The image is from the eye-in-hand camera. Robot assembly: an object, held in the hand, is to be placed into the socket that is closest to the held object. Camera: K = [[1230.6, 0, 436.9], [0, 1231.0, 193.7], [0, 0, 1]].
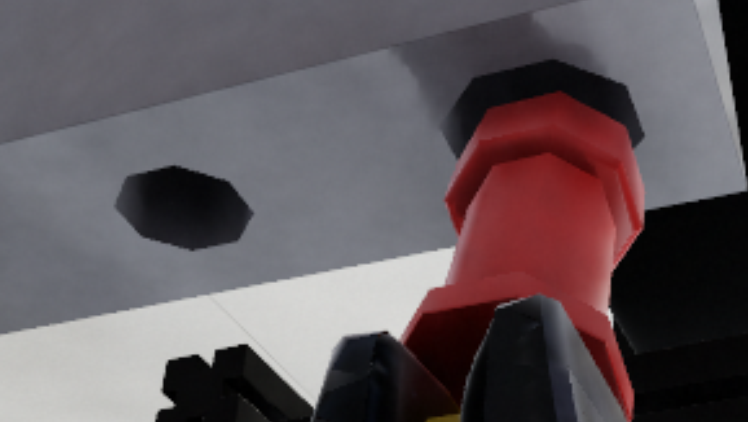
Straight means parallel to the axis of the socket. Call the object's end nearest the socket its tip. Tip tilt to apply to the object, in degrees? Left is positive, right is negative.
+6°

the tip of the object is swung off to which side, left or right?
right

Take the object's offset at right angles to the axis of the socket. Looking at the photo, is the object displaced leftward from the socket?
No

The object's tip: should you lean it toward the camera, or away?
toward
